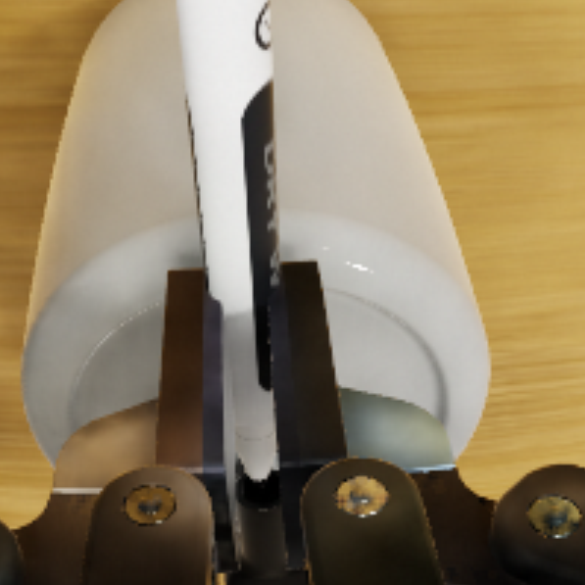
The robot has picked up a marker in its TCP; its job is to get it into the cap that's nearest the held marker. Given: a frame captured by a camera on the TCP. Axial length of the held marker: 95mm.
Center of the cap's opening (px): (262, 487)
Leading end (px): (259, 486)
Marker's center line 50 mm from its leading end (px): (241, 257)
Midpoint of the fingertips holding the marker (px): (247, 320)
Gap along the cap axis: 2.8 mm
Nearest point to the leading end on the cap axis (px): (261, 477)
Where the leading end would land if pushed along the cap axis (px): (260, 496)
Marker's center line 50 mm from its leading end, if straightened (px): (236, 247)

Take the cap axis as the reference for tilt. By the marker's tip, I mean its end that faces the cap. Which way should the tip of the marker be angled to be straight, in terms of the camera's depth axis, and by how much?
Toward the camera, 2°

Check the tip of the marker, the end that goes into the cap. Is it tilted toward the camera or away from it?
Away from it

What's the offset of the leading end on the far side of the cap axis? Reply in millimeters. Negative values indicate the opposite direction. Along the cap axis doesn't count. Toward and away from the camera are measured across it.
-1.9

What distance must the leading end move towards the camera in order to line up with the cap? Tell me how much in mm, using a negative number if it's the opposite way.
-1.9

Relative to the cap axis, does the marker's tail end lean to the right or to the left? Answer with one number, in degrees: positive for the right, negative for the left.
1

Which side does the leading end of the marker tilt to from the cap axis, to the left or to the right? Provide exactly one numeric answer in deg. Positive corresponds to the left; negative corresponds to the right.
1
